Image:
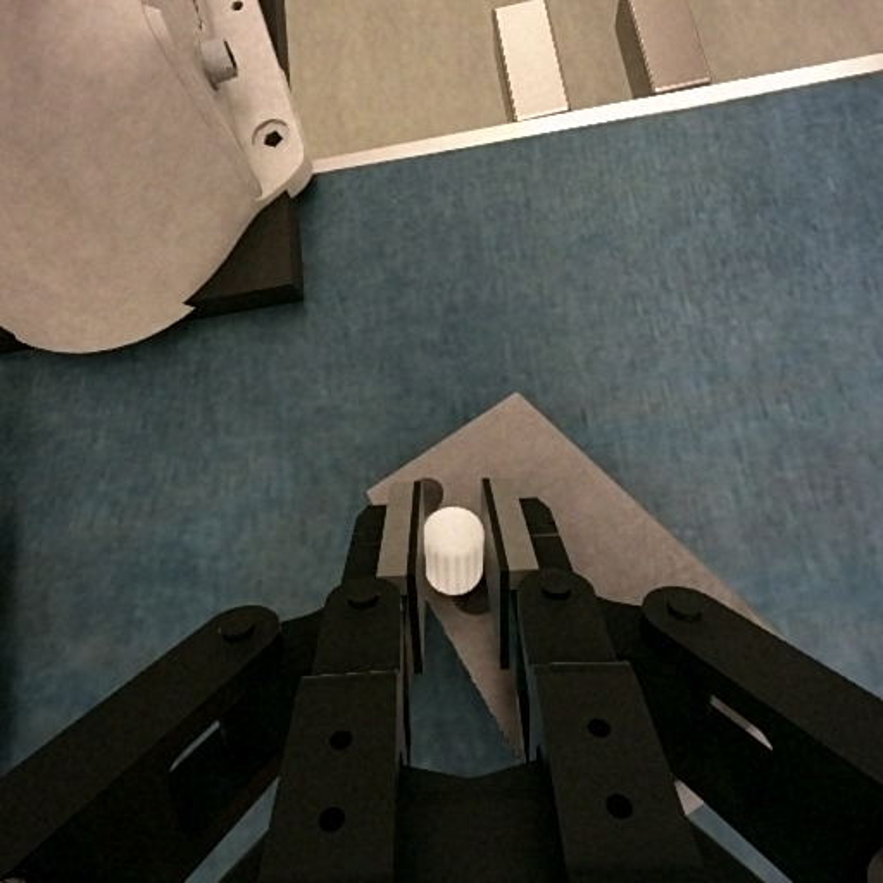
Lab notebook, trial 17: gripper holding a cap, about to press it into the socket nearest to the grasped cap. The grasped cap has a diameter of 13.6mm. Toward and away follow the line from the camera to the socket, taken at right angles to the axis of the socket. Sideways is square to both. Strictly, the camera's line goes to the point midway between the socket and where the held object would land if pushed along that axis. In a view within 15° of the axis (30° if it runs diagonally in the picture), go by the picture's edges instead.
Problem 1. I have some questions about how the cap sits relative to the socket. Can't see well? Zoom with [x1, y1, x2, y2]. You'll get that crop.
[370, 500, 560, 690]
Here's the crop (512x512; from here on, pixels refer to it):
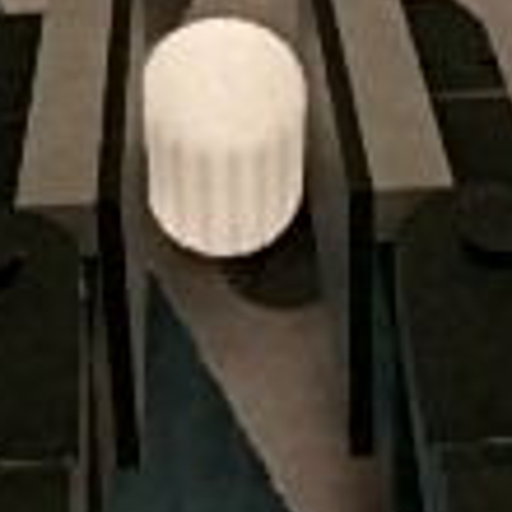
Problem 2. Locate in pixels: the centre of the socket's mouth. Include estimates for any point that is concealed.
(292, 234)
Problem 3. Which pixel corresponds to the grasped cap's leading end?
(224, 193)
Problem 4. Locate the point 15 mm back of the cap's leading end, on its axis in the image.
(222, 100)
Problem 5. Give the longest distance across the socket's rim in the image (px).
164 px
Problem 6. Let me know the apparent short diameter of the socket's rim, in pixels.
138 px
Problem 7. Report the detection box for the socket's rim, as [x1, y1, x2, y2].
[216, 162, 370, 309]
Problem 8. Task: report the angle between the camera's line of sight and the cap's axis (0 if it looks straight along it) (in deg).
30°
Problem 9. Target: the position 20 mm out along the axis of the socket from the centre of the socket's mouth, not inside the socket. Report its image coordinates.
(215, 116)
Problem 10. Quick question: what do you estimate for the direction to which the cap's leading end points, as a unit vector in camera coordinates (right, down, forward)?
[0.03, 0.67, 0.74]
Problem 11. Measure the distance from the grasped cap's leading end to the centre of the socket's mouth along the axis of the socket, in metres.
0.0043 m
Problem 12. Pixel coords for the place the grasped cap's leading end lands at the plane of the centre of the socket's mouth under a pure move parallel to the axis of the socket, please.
(240, 216)
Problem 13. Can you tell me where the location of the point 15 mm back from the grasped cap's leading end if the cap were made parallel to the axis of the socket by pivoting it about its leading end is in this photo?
(163, 105)
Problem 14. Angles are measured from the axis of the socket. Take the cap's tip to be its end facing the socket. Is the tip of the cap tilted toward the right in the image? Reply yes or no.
no
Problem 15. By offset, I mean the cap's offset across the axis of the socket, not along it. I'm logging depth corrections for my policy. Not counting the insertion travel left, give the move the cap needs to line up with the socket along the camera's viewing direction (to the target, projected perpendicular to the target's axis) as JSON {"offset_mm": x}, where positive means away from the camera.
{"offset_mm": -4.7}
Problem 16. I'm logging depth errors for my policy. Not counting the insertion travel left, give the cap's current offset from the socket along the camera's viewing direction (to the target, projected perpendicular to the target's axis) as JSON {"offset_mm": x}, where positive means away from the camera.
{"offset_mm": 4.7}
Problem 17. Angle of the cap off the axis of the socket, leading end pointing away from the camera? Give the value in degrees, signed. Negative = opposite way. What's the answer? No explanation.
10
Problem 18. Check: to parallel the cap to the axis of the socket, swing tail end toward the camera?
no
